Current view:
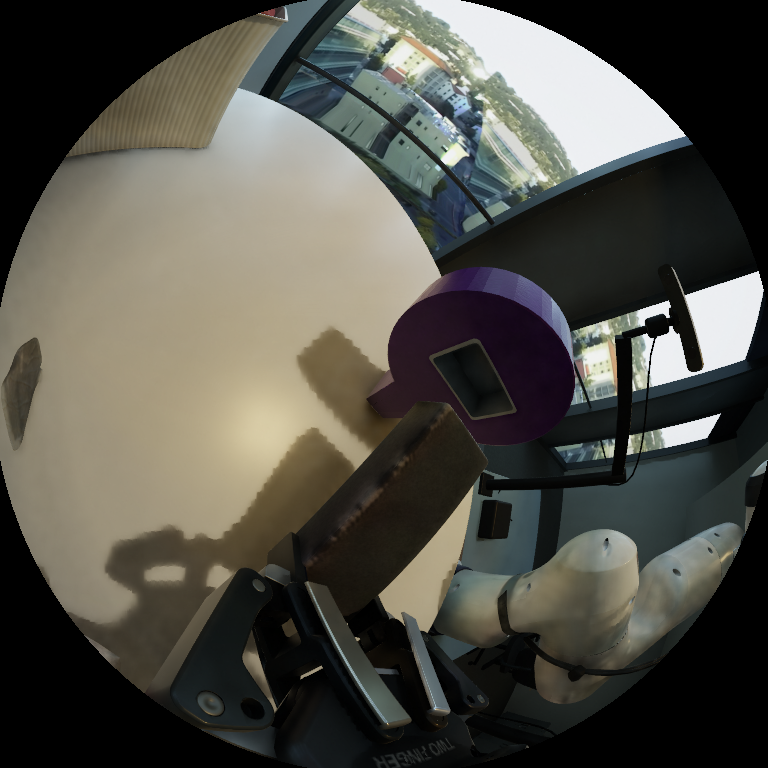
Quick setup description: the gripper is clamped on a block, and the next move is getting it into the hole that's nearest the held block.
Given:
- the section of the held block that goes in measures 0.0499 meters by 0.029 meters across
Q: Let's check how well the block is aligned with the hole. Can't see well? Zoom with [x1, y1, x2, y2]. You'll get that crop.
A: [200, 260, 650, 710]
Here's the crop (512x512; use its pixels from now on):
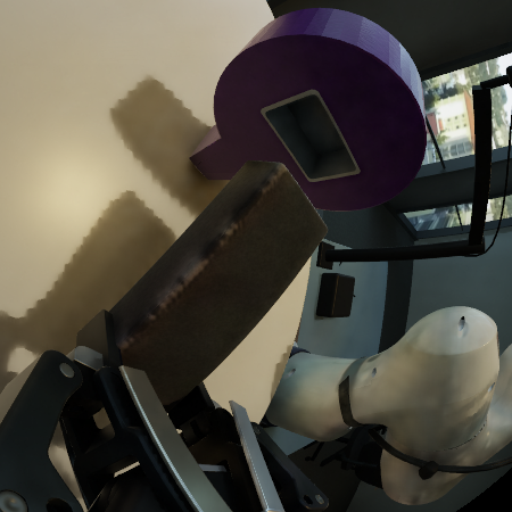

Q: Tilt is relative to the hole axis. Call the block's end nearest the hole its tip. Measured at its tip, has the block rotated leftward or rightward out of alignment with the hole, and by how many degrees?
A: Rightward, 14°

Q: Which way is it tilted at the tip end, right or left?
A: right

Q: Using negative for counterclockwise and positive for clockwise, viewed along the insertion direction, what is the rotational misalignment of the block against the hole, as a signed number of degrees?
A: -2°

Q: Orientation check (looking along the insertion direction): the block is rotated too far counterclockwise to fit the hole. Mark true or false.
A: True

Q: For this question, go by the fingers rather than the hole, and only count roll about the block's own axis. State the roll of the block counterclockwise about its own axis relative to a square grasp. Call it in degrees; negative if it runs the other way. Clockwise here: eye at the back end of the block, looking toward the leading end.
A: 2

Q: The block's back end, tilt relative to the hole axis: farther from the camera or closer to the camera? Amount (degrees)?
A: farther, 14°

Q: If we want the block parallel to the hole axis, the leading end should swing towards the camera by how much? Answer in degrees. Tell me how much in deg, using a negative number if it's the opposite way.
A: -14

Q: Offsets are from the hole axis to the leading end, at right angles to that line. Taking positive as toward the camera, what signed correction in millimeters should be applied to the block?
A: +3 mm

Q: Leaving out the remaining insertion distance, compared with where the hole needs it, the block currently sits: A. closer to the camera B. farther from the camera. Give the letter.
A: B
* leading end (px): (291, 193)
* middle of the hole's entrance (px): (313, 141)
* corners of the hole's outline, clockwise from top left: (263, 112), (315, 93), (359, 170), (309, 179)
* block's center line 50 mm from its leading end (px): (226, 273)
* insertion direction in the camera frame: [0.47, -0.65, 0.60]
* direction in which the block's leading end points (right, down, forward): [0.66, -0.69, 0.31]
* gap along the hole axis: 37 mm
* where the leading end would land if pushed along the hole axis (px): (310, 144)
